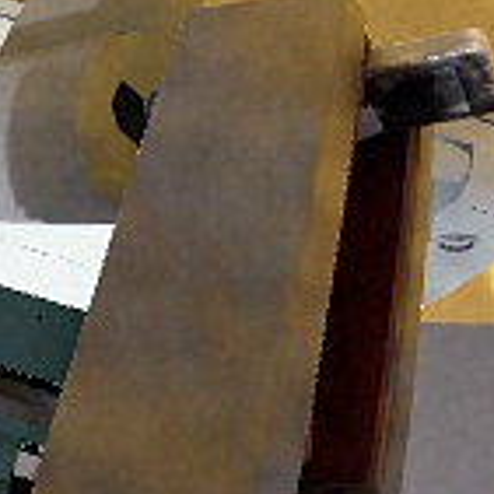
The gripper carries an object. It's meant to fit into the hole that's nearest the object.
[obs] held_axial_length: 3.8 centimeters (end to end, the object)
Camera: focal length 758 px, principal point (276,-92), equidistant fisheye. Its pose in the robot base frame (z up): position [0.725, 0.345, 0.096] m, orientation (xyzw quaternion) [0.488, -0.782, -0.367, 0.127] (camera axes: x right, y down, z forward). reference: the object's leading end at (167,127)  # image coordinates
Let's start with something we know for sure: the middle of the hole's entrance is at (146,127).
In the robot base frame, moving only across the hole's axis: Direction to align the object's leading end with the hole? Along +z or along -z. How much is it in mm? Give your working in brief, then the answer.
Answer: Move down in the image ≈ -0.3 mm, along [-0.57, 0.00, 0.82]
Move farther from the camera ≈ 4.3 mm, along [-0.82, 0.00, -0.57]
z: -0.3 × 0.82 + 4.3 × -0.57 = -2.7 mm
=> 2.7 mm -z
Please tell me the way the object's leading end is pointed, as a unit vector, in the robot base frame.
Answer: [0.07, 1.00, 0.06]
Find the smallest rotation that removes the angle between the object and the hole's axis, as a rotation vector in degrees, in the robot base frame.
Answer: [-3, 0, 4]
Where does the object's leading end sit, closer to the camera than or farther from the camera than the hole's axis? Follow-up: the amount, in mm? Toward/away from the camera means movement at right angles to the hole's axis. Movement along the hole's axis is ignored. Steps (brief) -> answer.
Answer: Leading end at (167,127), hole at (146,127)
Gap along the axis ≈ 6.7 mm
Pushed straight in, it lands at (123,132)
Its miss has a component of 23.0 px closer to the camera
Scale that way ≈ 5.33 px/mm
Offset = 23.0 / 5.33 = 4.3 mm
=> 4.3 mm closer
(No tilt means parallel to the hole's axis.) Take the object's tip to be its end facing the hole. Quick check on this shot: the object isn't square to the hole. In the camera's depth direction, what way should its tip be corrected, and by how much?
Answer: Away from the camera, 5°
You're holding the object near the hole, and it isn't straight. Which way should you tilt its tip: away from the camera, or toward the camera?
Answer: away
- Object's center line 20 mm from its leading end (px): (329,103)
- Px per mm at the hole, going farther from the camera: 5.2
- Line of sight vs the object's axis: 57 degrees
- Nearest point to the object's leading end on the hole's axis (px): (189,121)
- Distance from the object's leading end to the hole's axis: 4.3 mm
